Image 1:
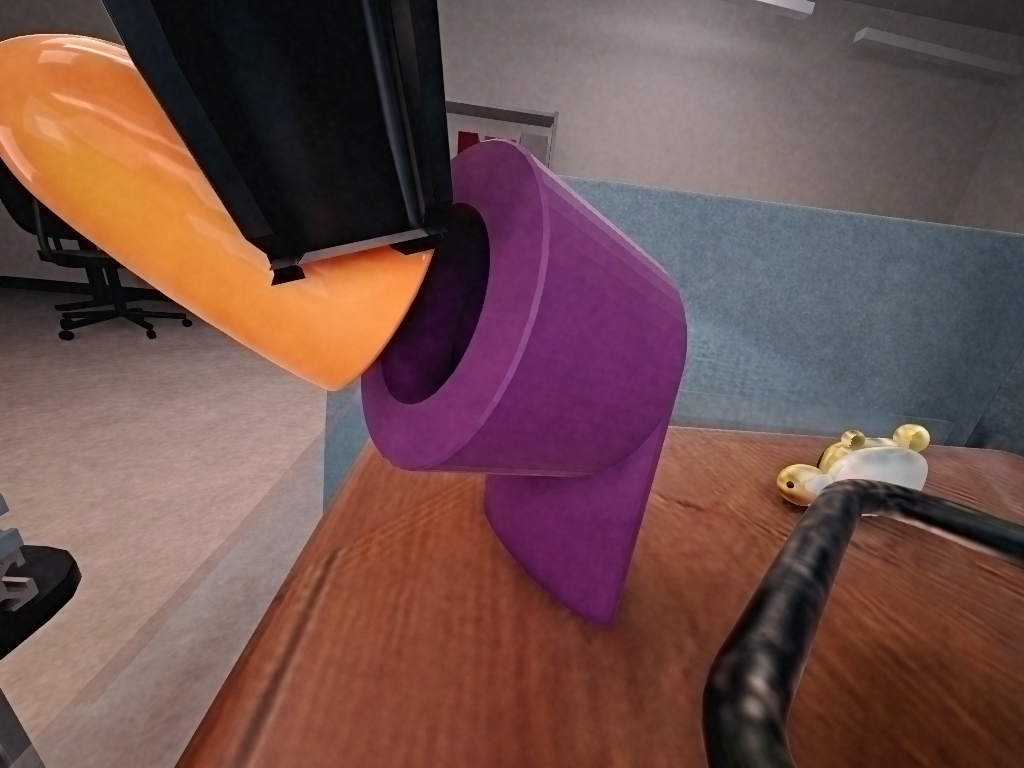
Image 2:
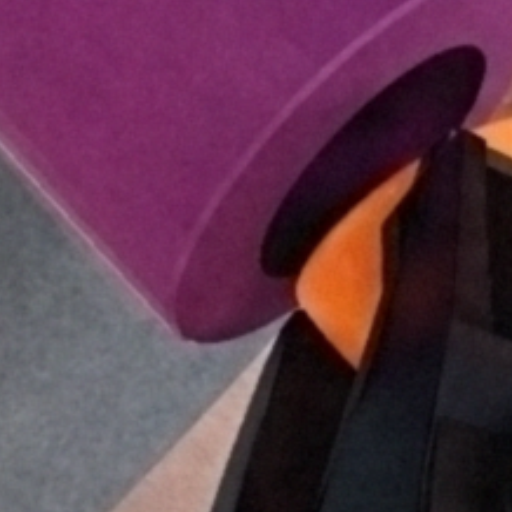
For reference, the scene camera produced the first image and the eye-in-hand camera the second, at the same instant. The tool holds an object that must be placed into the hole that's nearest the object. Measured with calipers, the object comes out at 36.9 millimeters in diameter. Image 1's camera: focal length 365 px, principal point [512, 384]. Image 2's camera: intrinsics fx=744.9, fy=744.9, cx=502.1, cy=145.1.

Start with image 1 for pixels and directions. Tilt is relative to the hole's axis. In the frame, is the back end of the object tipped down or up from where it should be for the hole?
up
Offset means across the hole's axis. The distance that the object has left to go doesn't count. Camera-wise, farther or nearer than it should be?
Farther
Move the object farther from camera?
No
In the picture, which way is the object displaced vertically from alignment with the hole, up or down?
Down
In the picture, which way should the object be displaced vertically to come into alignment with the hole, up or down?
Up
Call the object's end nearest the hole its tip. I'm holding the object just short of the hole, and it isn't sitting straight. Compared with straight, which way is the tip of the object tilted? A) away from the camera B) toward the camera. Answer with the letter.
B
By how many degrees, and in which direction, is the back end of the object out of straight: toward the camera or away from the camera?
4°, away from the camera
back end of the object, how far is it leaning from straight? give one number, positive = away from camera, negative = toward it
+4°
